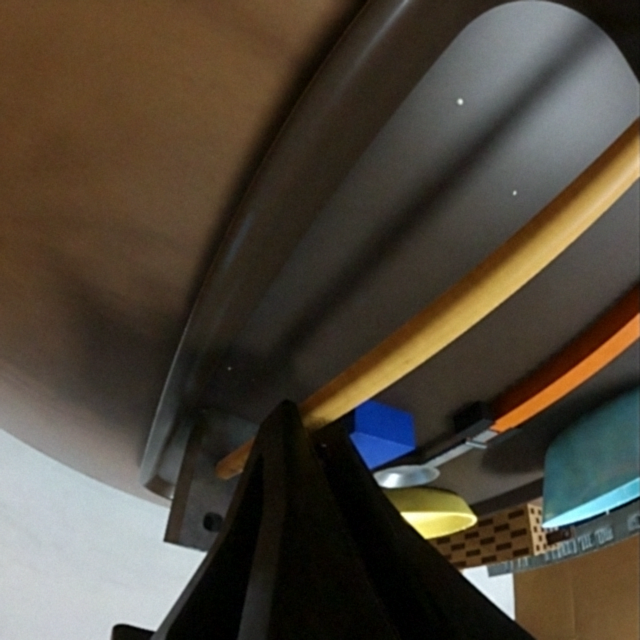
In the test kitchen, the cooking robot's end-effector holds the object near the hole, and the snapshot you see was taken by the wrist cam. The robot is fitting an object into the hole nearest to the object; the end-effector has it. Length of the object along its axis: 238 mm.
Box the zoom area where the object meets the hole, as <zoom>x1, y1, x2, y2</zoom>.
<zoom>180, 410, 280, 510</zoom>
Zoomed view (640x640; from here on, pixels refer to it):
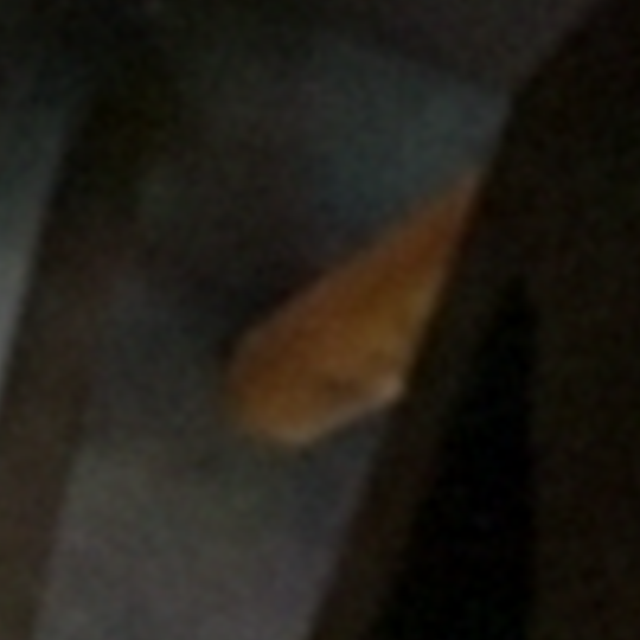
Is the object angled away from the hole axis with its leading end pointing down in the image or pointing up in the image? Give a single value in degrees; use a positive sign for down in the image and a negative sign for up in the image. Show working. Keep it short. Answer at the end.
Leading end at (271, 391)
10 mm back along its center line: (325, 359)
If it were straight, that would be at (323, 360)
The difference has a component of 2.1 px up in the image
At about 15.4 px/mm, that's 2.1 / 15.4 = 0.1 mm
Its back end leans asin(0.1 / 10) = 1° that way, so its leading end points down in the image
So: +1
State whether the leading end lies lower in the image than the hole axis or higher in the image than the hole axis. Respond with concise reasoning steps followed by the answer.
Leading end at (271, 391), hole at (285, 348)
Gap along the axis ≈ 0.7 mm
Pushed straight in, it lands at (268, 392)
Its miss has a component of 47.9 px down in the image
Scale that way ≈ 14.34 px/mm
Offset = 47.9 / 14.34 = 3.3 mm
So: Lower
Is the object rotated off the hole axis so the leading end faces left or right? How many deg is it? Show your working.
Leading end at (271, 391)
10 mm back along its center line: (325, 359)
If it were straight, that would be at (323, 360)
The difference has a component of 1.4 px right
At about 15.77 px/mm, that's 1.4 / 15.77 = 0.1 mm
Its back end leans asin(0.1 / 10) = 1° that way, so its leading end points left
So: Left, 1 degree
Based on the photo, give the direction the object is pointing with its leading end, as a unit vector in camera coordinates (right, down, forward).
[-0.56, 0.57, 0.60]
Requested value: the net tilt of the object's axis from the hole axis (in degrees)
1 degree
